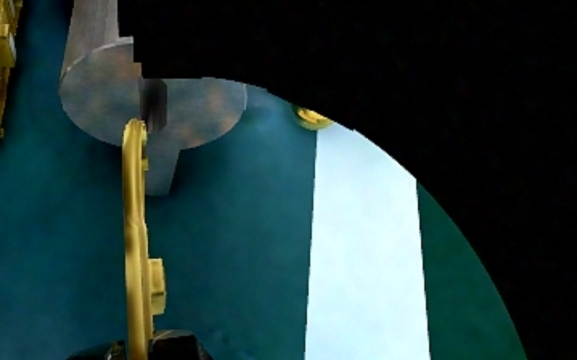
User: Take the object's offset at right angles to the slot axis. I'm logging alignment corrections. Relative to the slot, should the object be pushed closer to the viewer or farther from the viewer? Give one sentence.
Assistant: It should be pushed farther from the viewer.

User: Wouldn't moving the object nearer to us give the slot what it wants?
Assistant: No

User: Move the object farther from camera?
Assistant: Yes

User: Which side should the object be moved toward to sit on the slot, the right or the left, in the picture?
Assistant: right

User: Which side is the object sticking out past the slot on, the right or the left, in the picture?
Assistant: left

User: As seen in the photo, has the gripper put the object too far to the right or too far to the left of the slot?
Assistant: It has put it too far to the left.

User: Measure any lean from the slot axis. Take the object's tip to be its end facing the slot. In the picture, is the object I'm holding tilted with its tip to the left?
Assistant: Yes

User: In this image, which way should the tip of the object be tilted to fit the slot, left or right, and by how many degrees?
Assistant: Right, 6.1 degrees

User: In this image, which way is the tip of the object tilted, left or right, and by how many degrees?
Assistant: Left, 6.1 degrees
